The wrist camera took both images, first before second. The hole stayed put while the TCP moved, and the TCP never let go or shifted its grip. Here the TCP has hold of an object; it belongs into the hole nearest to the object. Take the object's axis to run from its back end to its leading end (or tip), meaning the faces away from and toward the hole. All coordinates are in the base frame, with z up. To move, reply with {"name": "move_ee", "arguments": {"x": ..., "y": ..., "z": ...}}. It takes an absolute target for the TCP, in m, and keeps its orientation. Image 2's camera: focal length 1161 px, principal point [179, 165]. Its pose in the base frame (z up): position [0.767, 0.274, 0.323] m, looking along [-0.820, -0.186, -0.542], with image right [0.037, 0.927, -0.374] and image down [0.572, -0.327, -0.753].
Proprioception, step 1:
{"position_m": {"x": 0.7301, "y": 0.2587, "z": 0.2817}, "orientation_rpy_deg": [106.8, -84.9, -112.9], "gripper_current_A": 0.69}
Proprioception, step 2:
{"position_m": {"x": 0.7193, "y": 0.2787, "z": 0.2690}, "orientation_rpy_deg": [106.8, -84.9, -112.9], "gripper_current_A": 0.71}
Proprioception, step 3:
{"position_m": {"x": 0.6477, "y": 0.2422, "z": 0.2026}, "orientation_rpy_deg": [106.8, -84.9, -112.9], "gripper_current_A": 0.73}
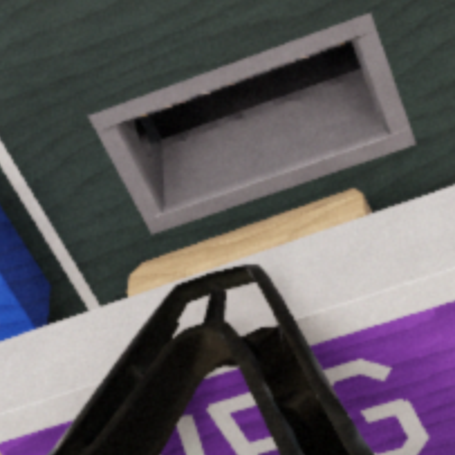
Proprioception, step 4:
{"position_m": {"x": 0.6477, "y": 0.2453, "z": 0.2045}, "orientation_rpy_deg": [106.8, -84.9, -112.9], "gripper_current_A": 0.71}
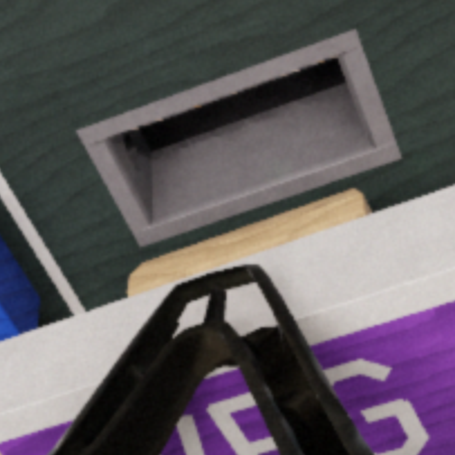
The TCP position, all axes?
{"x": 0.6477, "y": 0.2453, "z": 0.2045}
